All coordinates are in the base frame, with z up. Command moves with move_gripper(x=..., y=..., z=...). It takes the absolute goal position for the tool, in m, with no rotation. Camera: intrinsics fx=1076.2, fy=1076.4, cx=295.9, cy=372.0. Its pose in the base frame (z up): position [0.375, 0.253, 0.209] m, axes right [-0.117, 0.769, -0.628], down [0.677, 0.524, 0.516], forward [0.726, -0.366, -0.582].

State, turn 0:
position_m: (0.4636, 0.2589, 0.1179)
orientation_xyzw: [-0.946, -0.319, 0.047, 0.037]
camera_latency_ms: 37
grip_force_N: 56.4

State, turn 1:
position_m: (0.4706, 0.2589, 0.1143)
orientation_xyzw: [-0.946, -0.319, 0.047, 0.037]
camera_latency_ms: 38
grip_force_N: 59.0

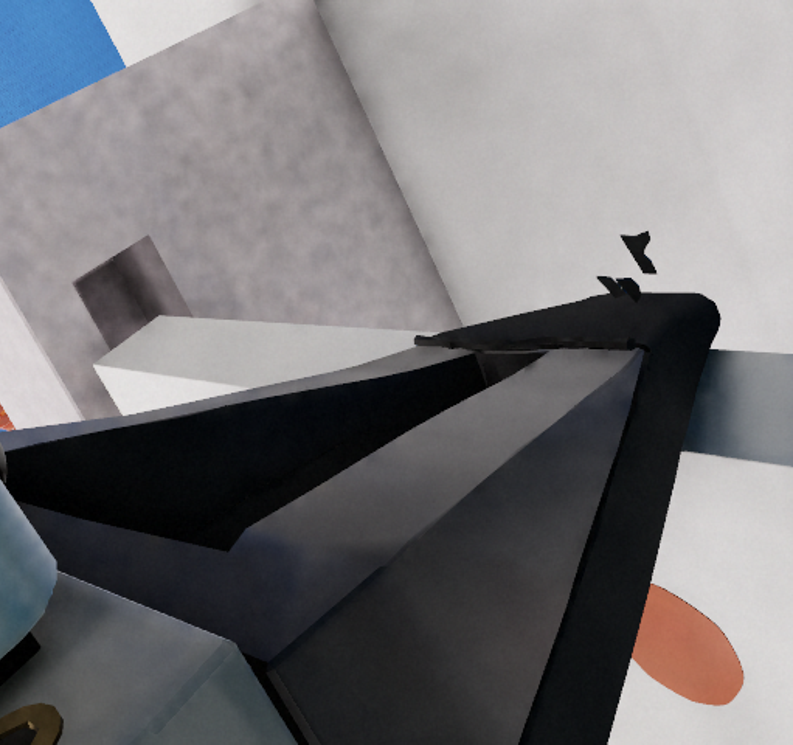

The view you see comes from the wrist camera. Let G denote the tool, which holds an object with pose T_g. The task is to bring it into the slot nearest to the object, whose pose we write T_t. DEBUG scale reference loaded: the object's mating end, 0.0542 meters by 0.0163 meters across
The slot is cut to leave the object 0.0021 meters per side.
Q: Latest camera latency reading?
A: 38 ms
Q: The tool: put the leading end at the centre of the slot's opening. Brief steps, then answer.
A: Now at (0.4706, 0.2589, 0.1143)
Move by (-0.0023, -0.0126, -0.0102)
x: 0.4706 - 0.0023 = 0.4683
y: 0.2589 - 0.0126 = 0.2463
z: 0.1143 - 0.0102 = 0.1041
=> move_gripper(x=0.4683, y=0.2463, z=0.1041)
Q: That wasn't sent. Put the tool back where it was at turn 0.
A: move_gripper(x=0.4636, y=0.2589, z=0.1179)
